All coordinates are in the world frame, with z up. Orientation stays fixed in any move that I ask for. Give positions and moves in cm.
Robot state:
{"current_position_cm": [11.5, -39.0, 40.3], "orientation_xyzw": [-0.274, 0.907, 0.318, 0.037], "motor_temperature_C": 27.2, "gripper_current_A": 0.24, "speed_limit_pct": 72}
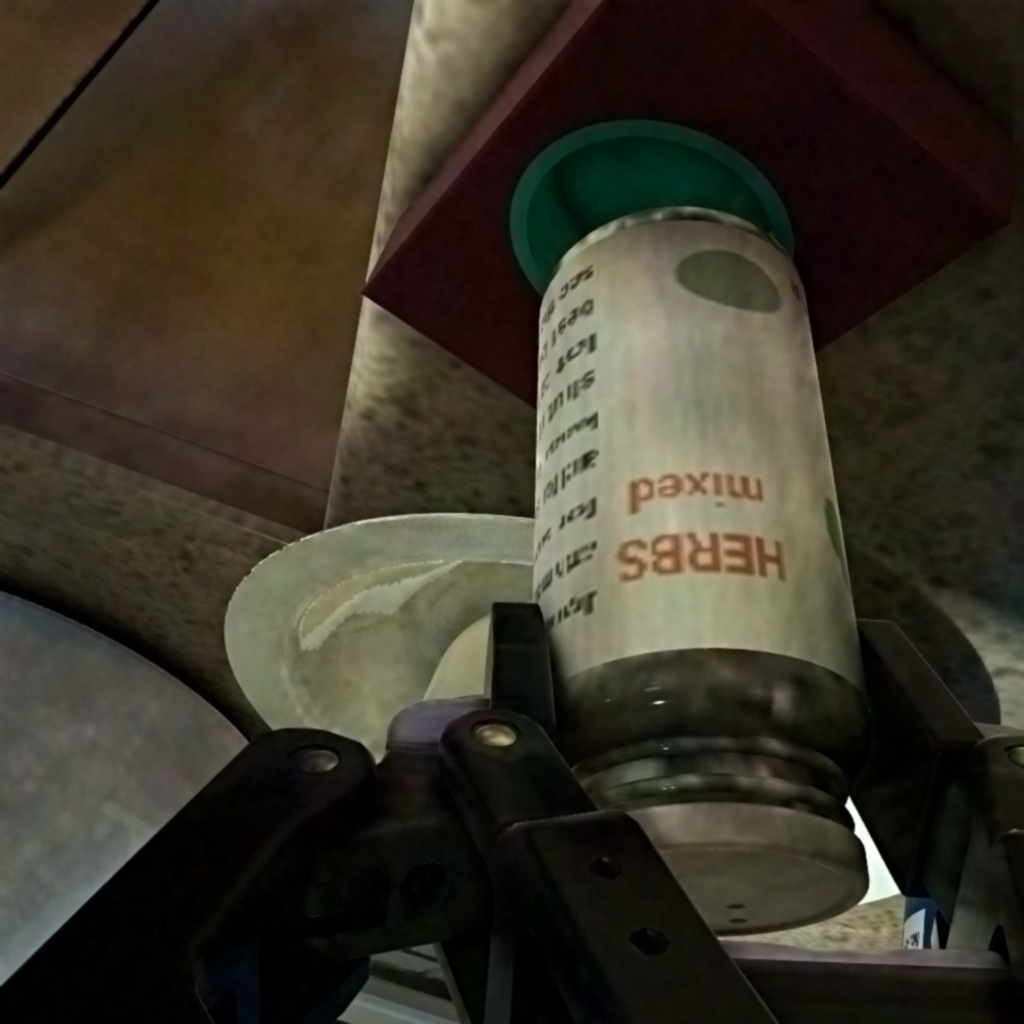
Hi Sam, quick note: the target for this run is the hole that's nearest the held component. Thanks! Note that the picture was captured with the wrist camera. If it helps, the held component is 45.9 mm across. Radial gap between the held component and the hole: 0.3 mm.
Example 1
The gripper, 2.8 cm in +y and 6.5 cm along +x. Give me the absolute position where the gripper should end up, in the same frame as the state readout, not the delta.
[18.0, -36.2, 40.3]
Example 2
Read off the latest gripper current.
0.24 A
